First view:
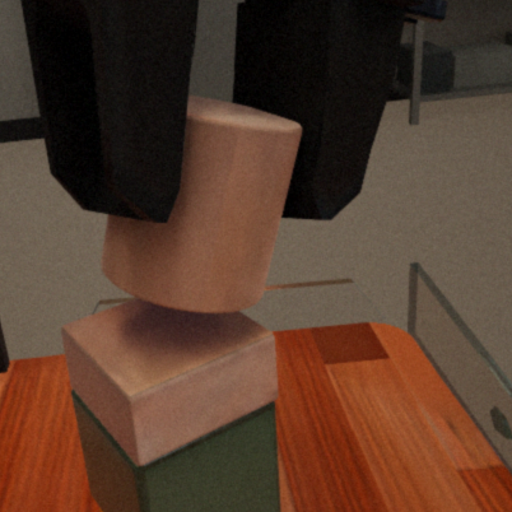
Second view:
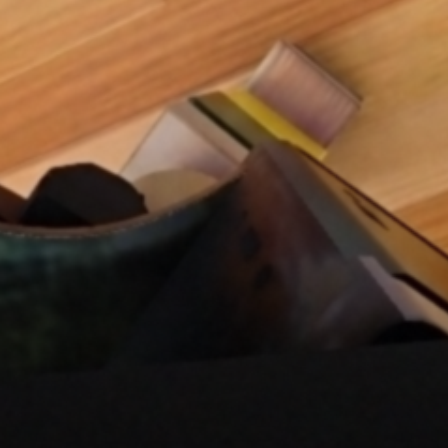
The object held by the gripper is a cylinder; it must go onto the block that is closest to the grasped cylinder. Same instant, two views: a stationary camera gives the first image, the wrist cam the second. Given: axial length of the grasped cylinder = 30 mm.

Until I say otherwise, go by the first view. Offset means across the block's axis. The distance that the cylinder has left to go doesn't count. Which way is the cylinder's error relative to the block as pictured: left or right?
Right
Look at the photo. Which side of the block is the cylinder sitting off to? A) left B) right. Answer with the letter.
B
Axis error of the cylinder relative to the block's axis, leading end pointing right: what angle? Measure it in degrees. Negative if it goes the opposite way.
-16
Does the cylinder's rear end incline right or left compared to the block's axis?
right
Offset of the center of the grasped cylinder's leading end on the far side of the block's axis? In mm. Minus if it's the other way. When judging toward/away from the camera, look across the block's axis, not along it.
-0.4
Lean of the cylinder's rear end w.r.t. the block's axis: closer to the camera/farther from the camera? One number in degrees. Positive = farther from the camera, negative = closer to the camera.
4
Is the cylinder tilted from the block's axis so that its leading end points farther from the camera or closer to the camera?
closer
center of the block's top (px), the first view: (162, 328)
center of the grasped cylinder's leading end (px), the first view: (181, 277)
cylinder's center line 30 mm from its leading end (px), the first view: (214, 108)
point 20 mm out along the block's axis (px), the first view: (150, 227)
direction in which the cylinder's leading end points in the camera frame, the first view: [-0.17, 0.93, 0.33]
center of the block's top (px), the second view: (183, 208)
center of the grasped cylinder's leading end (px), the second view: (178, 240)
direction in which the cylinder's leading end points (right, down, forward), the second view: [0.01, -0.47, 0.88]
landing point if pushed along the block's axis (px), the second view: (190, 229)
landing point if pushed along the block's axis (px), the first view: (186, 326)
